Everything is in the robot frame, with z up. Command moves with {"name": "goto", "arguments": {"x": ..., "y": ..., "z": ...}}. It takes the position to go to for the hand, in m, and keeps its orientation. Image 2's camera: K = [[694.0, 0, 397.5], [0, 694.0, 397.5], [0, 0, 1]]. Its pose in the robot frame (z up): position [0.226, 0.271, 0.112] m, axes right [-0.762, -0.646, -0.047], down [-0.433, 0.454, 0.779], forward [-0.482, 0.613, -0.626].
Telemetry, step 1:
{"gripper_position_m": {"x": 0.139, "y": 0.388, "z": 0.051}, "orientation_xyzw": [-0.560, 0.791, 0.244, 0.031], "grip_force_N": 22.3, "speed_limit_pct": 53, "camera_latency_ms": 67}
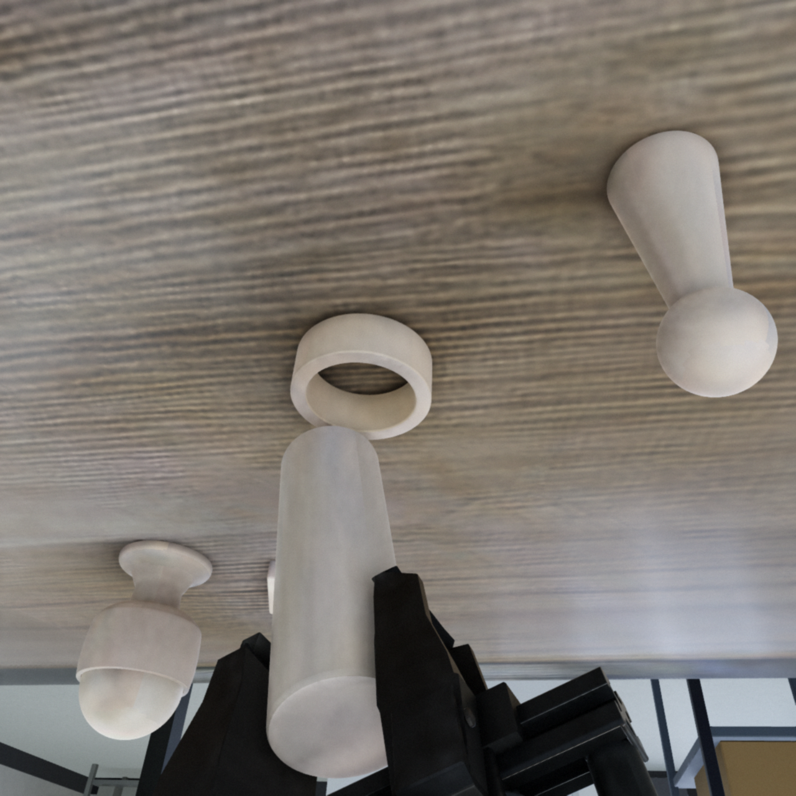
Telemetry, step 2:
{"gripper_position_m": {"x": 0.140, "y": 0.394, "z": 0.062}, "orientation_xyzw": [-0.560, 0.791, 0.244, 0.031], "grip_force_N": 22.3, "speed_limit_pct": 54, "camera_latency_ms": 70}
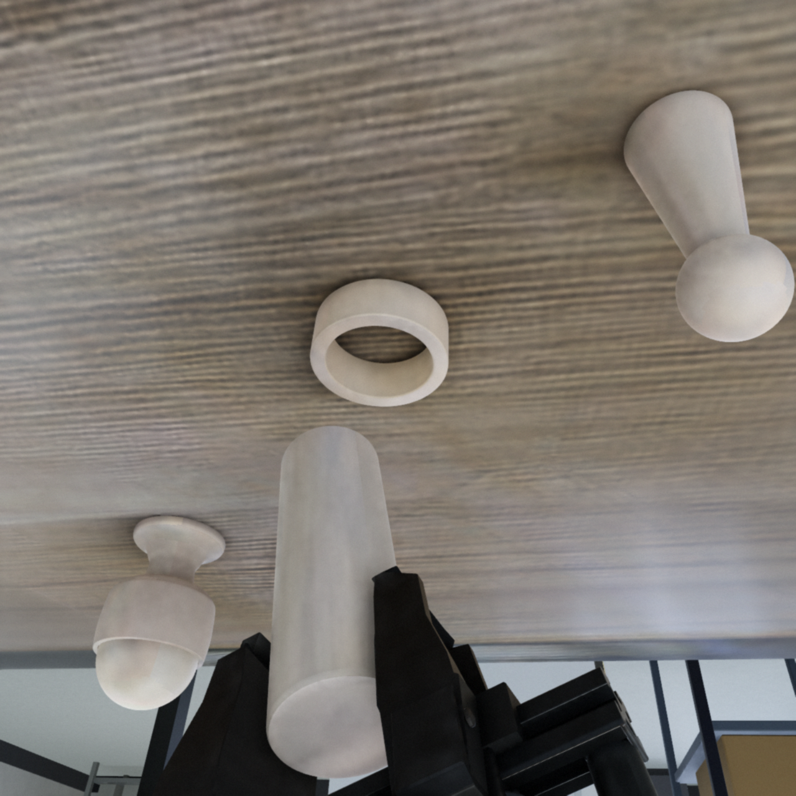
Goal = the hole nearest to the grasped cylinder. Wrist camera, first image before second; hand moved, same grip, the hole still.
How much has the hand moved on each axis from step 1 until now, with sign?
{"x": 0.001, "y": 0.006, "z": 0.011}
